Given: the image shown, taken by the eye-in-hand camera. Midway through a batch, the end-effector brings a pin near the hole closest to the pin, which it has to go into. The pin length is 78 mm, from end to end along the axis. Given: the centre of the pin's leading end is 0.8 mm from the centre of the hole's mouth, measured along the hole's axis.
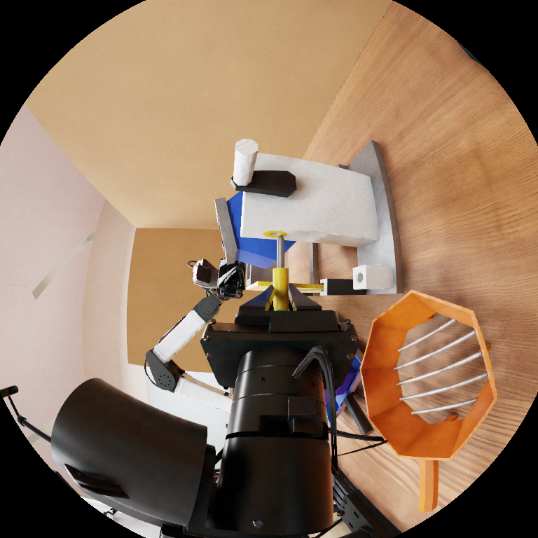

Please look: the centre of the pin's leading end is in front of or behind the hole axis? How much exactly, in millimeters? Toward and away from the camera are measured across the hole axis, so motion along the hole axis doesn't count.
Can't tell exactly from this view: somewhere between 3.0 mm in front and 13.0 mm behind. A closer look or another angle would help.
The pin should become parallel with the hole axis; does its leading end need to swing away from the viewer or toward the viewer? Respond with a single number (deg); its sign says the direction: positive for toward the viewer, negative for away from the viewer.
1
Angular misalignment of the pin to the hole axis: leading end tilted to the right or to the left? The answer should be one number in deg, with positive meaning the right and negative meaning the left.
-1
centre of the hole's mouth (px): (275, 234)
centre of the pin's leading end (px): (280, 235)
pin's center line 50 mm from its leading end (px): (280, 282)
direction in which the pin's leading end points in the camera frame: [0.01, -0.99, 0.15]
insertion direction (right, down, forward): [0.02, -0.99, 0.14]
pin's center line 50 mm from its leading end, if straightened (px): (280, 282)
